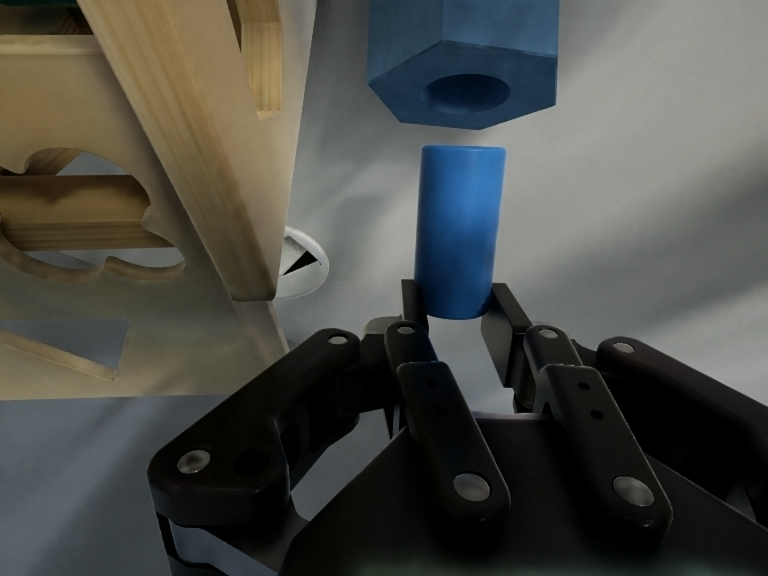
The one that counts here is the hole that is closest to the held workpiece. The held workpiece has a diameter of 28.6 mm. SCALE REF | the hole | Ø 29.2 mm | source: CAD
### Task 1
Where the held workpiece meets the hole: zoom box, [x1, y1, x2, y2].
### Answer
[250, 0, 670, 420]
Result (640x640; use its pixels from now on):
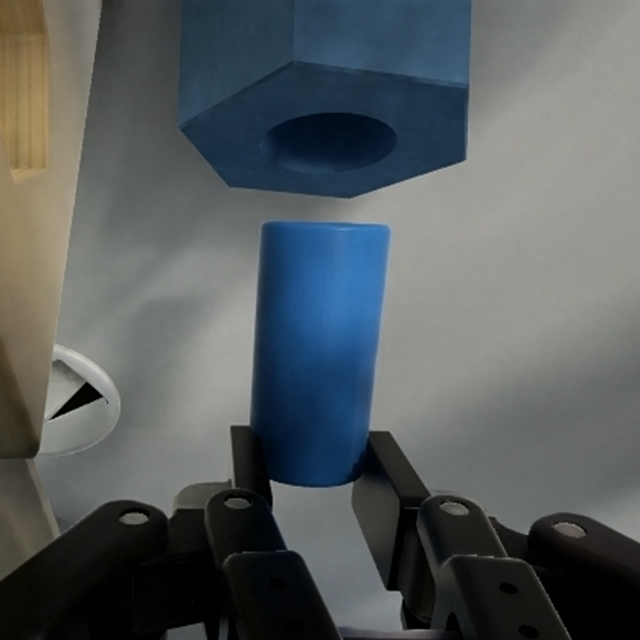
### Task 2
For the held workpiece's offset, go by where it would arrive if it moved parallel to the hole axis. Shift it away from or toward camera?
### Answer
Toward
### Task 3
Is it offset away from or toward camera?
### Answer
Away
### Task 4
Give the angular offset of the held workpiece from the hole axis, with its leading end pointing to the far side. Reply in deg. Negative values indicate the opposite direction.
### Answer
-19
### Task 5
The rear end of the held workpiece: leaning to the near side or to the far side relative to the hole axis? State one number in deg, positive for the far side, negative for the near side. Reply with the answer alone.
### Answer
19
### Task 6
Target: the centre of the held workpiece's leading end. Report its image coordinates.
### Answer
[325, 222]
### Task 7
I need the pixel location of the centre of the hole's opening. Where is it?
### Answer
[327, 146]
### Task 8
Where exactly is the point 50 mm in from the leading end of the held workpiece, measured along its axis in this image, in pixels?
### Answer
[307, 438]
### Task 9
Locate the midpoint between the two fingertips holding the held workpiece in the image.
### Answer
[303, 465]
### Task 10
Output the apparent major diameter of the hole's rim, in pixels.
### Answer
137 px
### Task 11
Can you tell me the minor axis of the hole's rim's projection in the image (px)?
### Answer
60 px
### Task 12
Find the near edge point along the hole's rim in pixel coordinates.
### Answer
[328, 112]
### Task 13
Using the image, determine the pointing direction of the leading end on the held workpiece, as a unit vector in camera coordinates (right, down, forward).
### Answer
[0.03, -0.95, -0.31]
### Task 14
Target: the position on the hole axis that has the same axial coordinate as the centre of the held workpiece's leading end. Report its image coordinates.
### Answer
[324, 218]
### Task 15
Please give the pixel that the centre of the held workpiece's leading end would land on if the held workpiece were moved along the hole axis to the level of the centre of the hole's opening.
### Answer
[327, 150]
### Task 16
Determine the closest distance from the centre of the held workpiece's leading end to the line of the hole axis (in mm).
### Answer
2.3 mm
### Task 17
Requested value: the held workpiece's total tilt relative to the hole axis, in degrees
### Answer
19°
